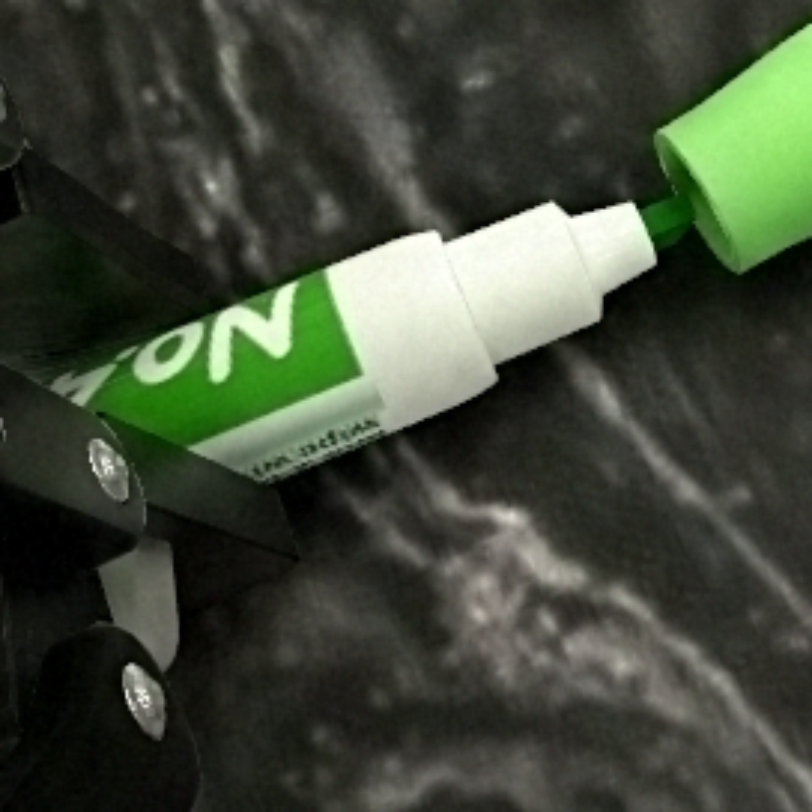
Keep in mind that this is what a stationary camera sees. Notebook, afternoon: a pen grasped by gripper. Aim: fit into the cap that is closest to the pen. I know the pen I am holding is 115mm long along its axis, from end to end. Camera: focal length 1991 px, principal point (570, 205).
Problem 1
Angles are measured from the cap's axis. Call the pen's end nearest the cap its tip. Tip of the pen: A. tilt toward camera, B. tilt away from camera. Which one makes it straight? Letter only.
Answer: B
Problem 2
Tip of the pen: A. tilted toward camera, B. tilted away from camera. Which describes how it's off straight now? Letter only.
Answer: A
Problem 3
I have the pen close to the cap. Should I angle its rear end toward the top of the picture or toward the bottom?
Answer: Bottom
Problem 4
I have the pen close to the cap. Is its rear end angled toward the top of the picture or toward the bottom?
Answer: Top
